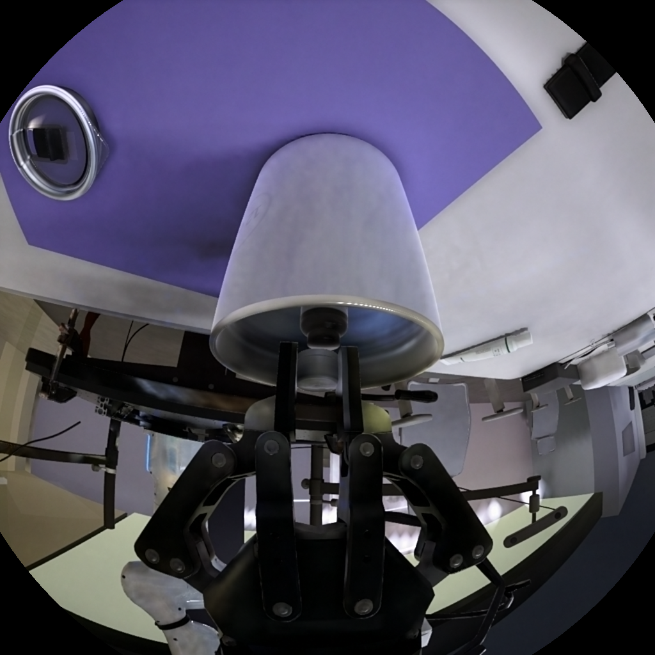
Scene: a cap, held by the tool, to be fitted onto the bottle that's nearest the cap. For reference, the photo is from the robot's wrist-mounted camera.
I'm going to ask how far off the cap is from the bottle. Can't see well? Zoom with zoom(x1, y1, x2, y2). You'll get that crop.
zoom(270, 310, 370, 410)
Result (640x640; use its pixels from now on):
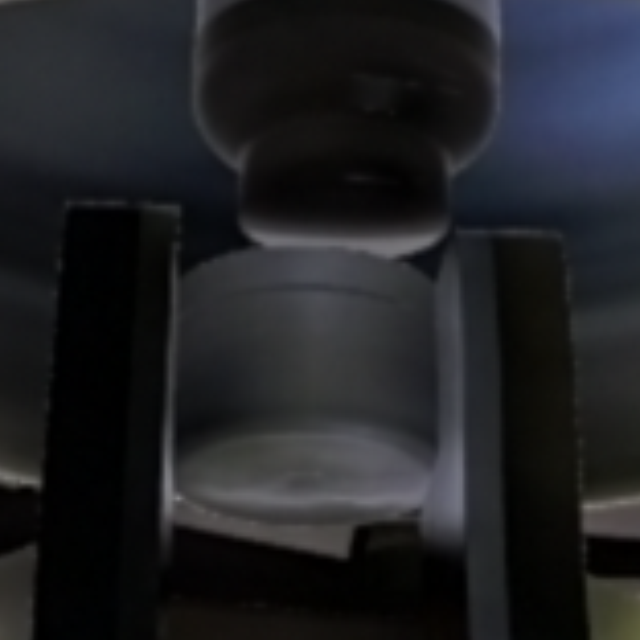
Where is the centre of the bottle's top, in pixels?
[343, 221]
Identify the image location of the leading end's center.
[306, 312]
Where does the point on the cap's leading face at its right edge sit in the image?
[450, 313]
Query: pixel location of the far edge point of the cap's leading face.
[306, 373]
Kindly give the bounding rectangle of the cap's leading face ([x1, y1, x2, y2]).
[162, 241, 450, 373]
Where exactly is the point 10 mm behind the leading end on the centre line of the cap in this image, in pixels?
[304, 436]
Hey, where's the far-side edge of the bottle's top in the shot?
[341, 261]
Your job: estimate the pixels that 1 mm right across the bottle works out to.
13.2
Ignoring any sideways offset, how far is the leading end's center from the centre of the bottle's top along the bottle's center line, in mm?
7.4 mm
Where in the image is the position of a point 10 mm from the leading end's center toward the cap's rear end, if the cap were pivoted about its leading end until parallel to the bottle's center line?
[302, 442]
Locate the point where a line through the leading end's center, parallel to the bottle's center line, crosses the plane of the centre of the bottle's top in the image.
[308, 221]
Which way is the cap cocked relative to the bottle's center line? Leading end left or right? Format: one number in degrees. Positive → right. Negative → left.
-1
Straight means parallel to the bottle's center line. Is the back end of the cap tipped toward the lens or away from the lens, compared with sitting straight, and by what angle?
Toward the lens, 7°
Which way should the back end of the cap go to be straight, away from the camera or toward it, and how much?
Away from the camera, 7 degrees.
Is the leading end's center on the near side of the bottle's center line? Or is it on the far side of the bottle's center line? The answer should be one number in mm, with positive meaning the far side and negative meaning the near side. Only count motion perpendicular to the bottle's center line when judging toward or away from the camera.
0.2
